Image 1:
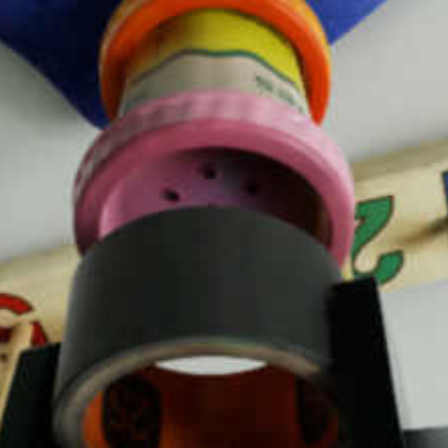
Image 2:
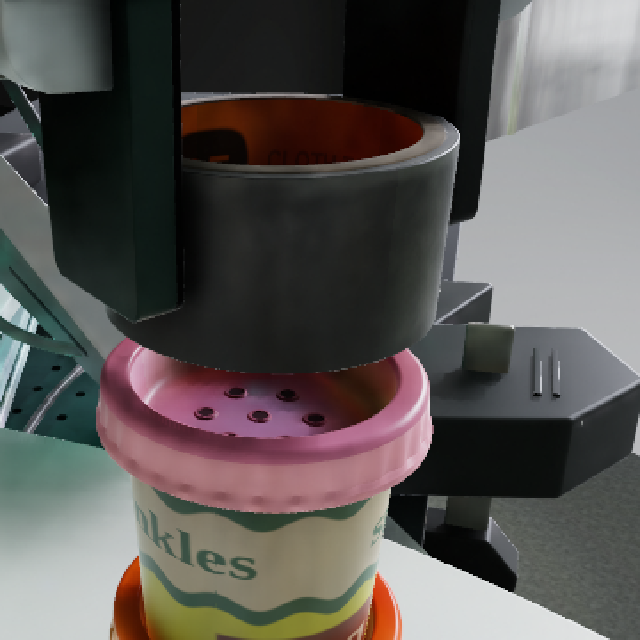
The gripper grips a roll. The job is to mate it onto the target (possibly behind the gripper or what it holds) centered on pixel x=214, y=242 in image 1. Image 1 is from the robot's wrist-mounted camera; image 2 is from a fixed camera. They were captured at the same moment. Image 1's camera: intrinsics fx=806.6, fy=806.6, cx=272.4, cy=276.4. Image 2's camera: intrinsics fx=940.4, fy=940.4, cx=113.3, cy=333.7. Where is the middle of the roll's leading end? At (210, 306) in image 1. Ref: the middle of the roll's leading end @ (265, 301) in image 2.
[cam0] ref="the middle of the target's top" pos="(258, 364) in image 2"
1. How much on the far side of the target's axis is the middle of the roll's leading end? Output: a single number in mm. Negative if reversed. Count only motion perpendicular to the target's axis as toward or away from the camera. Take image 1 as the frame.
3.6

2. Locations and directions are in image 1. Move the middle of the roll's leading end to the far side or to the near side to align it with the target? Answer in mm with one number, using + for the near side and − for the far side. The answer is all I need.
3.6

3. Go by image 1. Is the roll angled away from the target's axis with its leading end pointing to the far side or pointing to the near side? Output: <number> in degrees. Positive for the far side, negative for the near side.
-1
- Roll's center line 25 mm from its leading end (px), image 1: (210, 431)
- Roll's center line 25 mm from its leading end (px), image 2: (272, 130)
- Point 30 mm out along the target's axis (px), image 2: (260, 173)
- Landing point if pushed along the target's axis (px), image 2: (264, 375)
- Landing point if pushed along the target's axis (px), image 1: (211, 257)

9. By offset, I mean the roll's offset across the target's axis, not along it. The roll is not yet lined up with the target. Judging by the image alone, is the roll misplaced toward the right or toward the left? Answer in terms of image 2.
Toward the right

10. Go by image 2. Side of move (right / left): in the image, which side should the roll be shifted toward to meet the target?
Left

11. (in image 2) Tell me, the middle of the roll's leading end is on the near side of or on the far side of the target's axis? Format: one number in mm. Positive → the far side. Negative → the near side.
-3.6

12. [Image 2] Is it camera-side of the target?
Yes.
